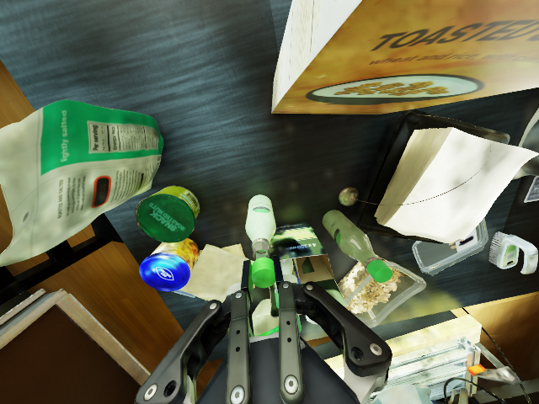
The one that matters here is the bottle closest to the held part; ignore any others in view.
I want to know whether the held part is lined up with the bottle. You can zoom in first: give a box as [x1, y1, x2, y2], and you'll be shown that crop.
[220, 200, 320, 300]
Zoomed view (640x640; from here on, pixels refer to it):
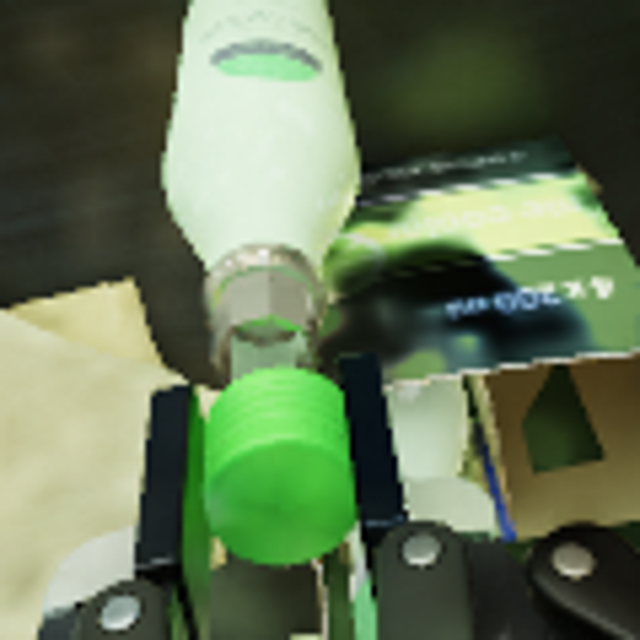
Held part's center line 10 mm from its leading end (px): (281, 467)
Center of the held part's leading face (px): (280, 424)
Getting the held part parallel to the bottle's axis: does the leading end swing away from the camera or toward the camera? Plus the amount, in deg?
1° toward
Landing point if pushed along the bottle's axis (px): (277, 350)
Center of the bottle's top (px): (266, 360)
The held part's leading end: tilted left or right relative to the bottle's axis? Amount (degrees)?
0°
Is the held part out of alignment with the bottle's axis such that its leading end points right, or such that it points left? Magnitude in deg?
0°
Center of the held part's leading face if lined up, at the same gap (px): (268, 435)
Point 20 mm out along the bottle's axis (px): (268, 439)
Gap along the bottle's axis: 18.9 mm
